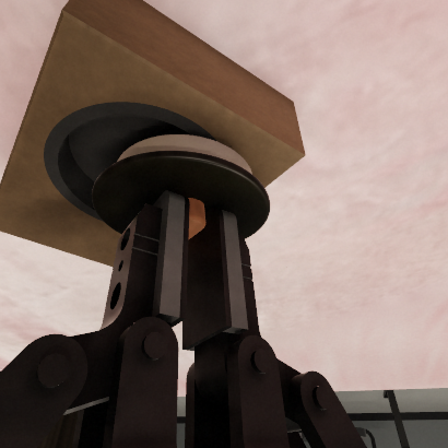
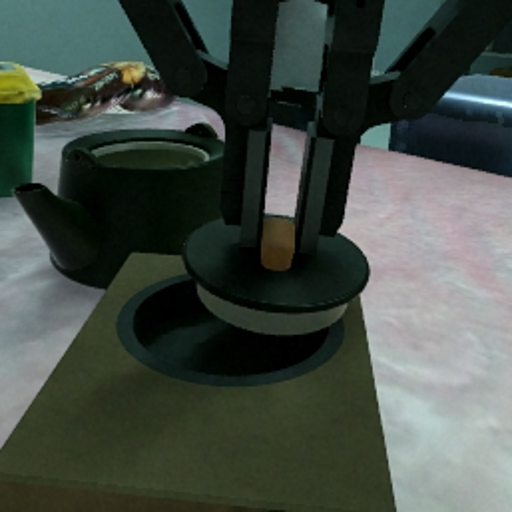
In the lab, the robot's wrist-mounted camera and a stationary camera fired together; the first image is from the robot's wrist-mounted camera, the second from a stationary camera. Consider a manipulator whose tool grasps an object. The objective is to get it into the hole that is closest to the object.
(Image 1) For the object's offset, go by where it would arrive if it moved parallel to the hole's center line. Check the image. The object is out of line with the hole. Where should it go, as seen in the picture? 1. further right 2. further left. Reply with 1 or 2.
2
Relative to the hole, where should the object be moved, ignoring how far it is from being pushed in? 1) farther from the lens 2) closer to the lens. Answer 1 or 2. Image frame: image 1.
1
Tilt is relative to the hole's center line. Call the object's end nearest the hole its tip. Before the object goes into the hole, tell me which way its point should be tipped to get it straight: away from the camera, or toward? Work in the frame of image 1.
Away
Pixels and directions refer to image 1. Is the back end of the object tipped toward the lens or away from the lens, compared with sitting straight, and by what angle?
Away from the lens, 6°
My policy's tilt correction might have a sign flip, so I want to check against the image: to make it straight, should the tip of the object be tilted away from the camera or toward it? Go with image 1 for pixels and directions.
The tip should be tilted away from the camera.
